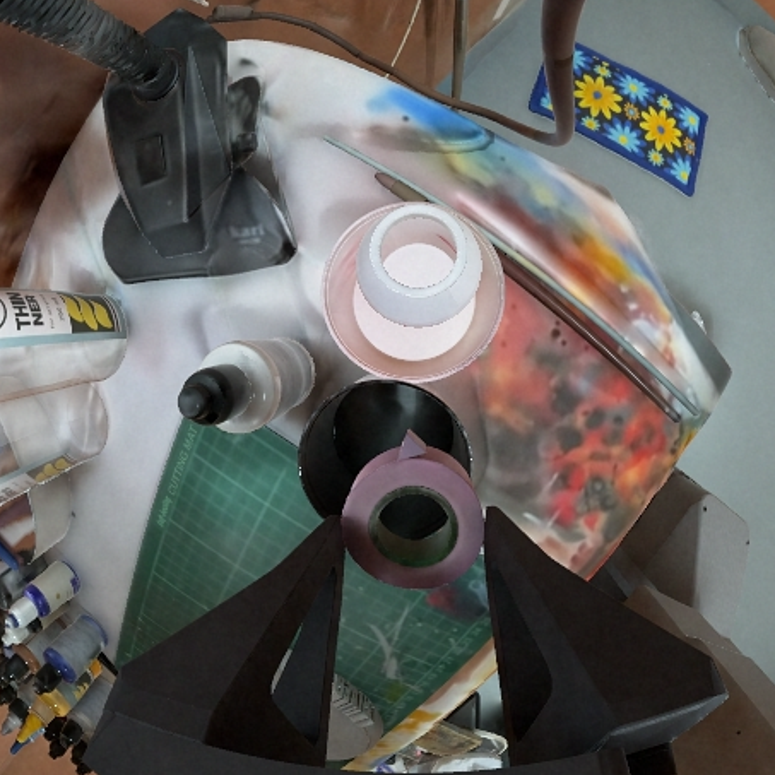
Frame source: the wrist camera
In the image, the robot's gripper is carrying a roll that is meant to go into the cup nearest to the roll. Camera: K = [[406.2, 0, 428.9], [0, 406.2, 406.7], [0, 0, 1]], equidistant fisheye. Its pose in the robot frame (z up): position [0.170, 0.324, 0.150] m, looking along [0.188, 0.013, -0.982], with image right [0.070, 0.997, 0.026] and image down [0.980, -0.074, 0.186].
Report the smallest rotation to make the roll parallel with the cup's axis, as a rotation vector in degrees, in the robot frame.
[0, 6, 0]
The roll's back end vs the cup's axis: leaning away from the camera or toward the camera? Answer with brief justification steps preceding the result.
If it were straight, the roll would be seen about 25° from end-on
It's seen about 19° from end-on
Its back end leans 25 - 19 = 6° toward the camera, so its leading end points away from the camera
Answer: toward
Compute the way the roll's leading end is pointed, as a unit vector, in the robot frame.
[0.10, -0.01, -0.99]
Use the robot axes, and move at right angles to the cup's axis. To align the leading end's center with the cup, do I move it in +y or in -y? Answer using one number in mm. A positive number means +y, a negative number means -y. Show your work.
Move right ≈ -11.6 mm, along [0.21, 0.98, 0.00]
Move away from the camera ≈ -6.0 mm, along [0.98, -0.21, 0.00]
y: -11.6 × 0.98 + -6.0 × -0.21 = -10.1 mm
Answer: -10.1
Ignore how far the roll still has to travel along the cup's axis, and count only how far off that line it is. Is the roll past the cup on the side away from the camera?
Yes
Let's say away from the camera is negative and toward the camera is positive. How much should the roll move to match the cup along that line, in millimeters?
+6.0 mm
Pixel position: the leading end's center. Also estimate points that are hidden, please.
(413, 507)
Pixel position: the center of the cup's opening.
(383, 468)
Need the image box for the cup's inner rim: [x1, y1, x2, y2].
[300, 382, 470, 543]
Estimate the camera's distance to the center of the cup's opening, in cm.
14.8 cm
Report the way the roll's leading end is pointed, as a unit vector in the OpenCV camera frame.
[-0.03, -0.09, 1.00]
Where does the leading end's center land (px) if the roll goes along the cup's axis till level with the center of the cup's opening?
(413, 488)
